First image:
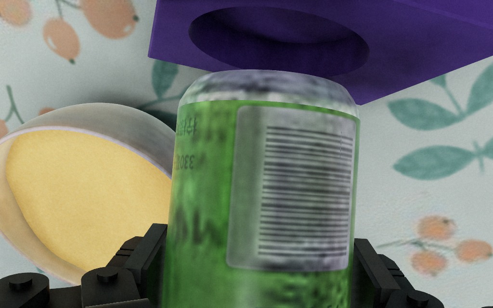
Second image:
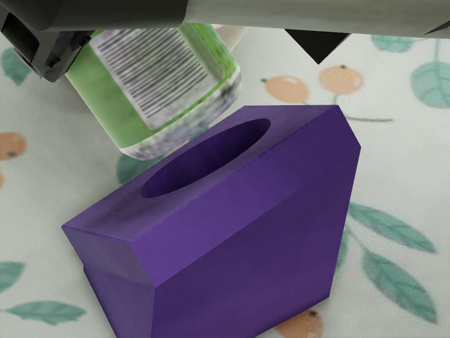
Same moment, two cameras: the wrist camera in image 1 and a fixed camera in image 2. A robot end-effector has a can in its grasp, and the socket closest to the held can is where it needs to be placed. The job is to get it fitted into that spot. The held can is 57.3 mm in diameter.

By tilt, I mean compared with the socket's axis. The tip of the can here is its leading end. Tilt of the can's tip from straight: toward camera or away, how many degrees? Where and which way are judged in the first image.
Toward, 3°
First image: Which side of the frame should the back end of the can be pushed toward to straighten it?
Left
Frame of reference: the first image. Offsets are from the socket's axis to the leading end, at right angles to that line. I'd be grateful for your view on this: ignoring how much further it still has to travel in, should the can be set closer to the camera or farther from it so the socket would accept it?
farther
